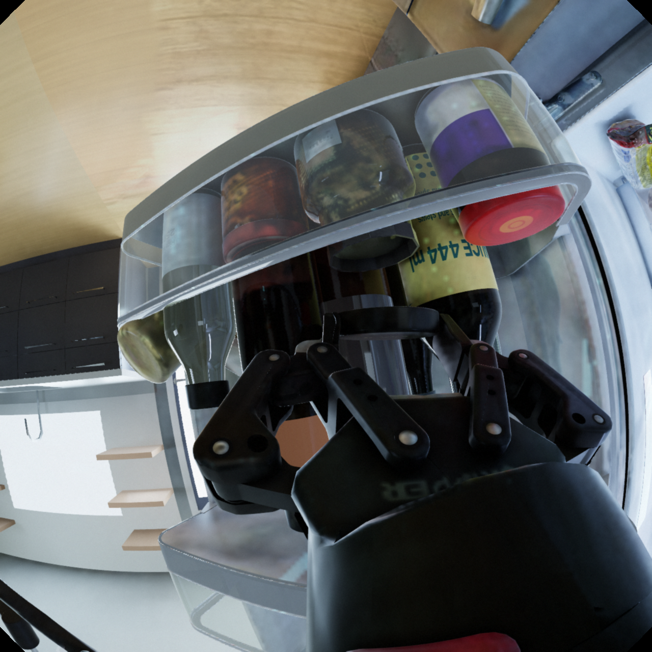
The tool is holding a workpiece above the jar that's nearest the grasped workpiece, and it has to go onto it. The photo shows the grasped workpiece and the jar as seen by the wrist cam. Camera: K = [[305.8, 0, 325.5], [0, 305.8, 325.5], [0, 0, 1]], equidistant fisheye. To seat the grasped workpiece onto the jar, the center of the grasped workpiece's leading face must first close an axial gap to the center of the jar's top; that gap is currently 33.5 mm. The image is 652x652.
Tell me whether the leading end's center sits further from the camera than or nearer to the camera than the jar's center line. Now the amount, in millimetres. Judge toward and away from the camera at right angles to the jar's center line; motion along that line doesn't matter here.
5.4 mm further
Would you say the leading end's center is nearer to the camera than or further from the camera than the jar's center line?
Further
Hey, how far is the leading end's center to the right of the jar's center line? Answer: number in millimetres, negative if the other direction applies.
-0.4
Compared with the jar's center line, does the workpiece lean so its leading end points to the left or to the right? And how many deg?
9° right
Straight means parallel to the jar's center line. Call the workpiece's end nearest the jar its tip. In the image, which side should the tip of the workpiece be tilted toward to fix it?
Left
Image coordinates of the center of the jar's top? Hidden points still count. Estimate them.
(374, 256)
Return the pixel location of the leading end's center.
(386, 315)
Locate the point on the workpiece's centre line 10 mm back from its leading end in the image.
(386, 333)
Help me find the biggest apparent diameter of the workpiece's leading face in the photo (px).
105
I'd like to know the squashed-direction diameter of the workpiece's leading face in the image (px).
16
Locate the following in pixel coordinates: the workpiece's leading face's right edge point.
(438, 313)
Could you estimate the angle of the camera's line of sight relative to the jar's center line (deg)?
70
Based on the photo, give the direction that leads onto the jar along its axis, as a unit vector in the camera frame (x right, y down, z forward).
[-0.16, -0.97, 0.16]
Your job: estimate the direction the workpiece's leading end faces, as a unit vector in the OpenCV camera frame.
[-0.01, -0.99, 0.11]
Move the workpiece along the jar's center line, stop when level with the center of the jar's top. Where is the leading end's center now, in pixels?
(374, 259)
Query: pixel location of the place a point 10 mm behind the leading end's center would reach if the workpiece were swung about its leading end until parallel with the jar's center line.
(389, 332)
